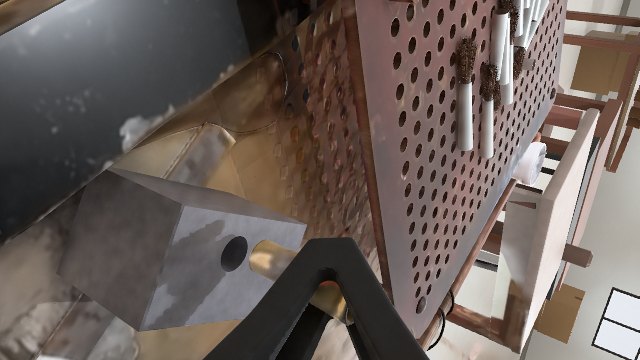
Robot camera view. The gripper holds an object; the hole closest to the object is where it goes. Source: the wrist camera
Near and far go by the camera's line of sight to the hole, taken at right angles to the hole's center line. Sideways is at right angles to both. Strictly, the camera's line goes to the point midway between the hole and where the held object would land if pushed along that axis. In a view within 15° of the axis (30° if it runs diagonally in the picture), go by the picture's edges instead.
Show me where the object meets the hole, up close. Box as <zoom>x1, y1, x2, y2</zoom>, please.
<zoom>140, 150, 350, 360</zoom>
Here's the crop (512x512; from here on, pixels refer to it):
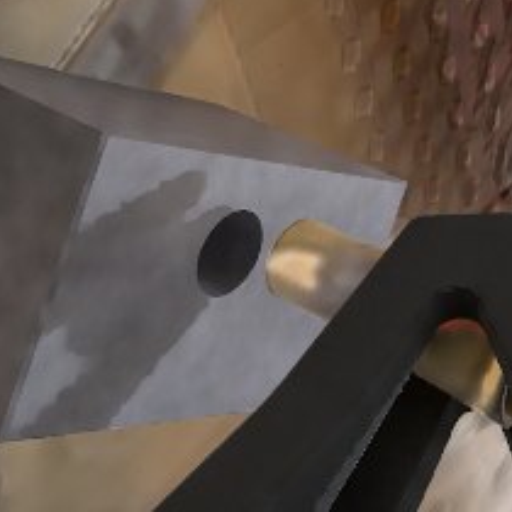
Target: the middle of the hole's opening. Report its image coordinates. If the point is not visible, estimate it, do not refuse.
[230, 253]
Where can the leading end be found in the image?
[291, 255]
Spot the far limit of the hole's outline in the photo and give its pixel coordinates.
[254, 265]
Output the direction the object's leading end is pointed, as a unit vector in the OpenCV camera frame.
[-0.81, -0.30, 0.51]
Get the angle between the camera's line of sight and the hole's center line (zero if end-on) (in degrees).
53
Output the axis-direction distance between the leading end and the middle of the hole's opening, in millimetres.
10.4
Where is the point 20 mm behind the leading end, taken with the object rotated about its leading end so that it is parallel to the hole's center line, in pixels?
[410, 313]
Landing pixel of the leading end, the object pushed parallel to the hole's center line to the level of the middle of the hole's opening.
[235, 228]
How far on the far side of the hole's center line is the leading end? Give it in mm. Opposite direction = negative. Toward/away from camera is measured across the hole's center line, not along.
-1.7
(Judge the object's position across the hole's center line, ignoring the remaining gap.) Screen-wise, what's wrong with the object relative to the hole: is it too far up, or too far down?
It's too far up on the screen.
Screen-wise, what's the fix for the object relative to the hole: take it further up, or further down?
Take it further down on the screen.
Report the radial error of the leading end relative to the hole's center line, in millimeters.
3.7
